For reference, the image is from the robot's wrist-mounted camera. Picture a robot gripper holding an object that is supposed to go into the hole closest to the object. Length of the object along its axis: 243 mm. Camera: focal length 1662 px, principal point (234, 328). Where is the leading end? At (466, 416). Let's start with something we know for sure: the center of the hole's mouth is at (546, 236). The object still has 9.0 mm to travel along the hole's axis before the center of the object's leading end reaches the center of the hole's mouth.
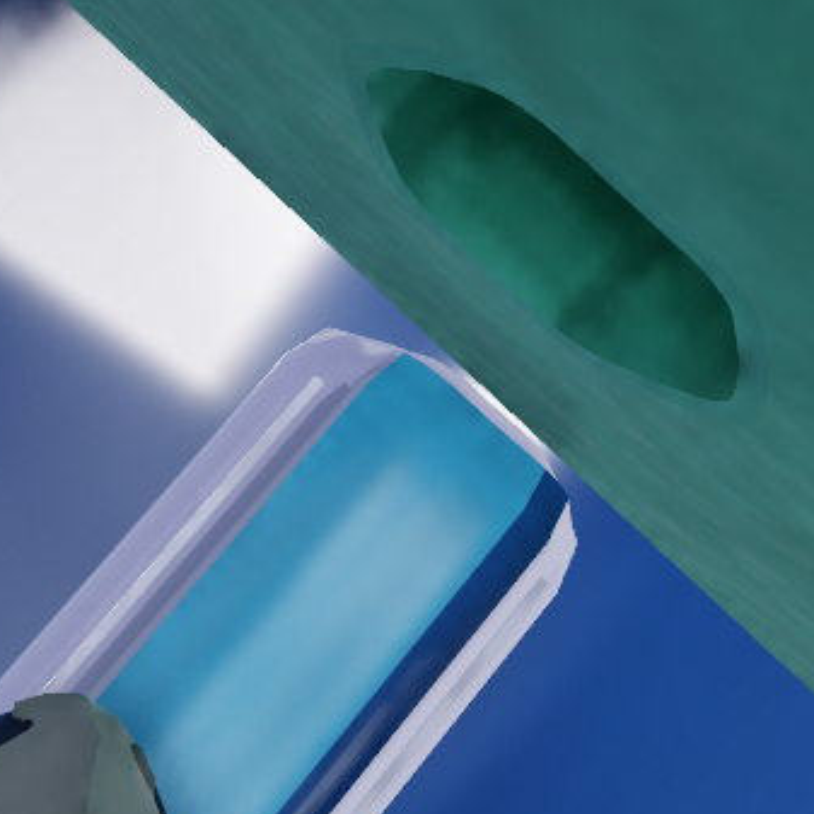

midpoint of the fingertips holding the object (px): (78, 780)
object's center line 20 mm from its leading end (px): (268, 654)
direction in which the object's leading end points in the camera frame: [0.65, -0.73, 0.22]
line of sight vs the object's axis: 74°
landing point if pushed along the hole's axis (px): (556, 315)
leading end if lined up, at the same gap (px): (446, 347)
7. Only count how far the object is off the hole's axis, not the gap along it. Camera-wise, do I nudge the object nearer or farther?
nearer
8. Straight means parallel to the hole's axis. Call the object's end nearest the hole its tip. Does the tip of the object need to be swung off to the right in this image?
Yes.
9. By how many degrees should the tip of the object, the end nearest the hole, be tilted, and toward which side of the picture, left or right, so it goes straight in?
2° to the right
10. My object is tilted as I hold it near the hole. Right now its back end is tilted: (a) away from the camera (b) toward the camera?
b
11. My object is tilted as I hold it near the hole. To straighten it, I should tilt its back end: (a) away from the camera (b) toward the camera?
a
